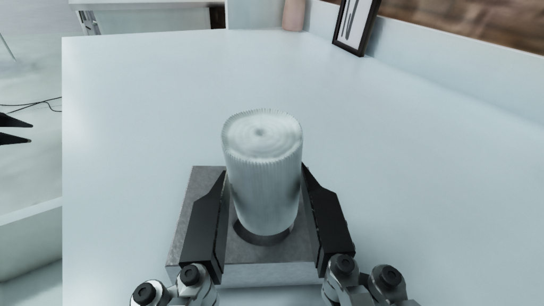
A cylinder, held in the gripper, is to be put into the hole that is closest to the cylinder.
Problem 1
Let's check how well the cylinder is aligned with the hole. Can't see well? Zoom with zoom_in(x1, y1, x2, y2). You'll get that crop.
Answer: zoom_in(150, 86, 370, 306)
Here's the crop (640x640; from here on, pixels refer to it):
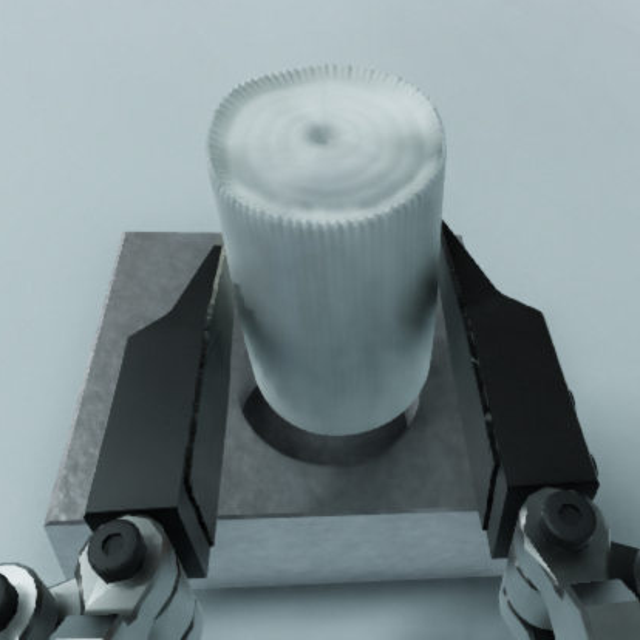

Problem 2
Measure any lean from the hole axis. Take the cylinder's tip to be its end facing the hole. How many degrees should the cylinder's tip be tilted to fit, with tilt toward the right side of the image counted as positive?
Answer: -6°

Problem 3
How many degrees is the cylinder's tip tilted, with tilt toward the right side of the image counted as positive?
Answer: 6°

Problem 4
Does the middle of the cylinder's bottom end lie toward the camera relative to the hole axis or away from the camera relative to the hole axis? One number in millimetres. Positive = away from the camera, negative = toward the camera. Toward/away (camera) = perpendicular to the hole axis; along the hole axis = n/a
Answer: 0.5

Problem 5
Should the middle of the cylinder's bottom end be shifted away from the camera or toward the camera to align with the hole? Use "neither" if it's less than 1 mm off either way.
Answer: neither

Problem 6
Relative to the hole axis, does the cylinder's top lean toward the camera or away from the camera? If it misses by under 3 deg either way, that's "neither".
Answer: toward

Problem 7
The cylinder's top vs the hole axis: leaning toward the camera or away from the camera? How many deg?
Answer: toward, 7 deg

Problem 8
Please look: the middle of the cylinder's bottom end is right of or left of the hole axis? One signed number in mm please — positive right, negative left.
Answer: 2.2

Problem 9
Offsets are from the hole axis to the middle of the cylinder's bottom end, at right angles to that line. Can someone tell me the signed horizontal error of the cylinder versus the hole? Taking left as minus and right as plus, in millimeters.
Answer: +2.2 mm

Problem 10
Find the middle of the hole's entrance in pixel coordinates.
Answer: (328, 378)

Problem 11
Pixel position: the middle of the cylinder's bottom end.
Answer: (341, 354)

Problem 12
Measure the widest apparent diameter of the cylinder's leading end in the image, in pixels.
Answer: 173 px

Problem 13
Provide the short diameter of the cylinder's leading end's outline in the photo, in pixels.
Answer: 154 px

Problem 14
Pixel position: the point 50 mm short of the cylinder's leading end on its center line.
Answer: (329, 192)

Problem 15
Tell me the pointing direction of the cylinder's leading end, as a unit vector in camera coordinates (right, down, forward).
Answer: [0.03, 0.69, 0.72]

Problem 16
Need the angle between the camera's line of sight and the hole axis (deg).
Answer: 36 deg

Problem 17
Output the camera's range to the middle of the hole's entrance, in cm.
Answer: 15.9 cm

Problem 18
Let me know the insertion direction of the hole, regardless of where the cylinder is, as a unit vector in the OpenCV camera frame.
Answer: [-0.08, 0.77, 0.63]

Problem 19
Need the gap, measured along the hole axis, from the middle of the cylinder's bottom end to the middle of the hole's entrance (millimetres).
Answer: 8.0 mm

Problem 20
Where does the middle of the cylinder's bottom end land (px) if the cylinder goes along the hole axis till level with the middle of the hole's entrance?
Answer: (338, 377)
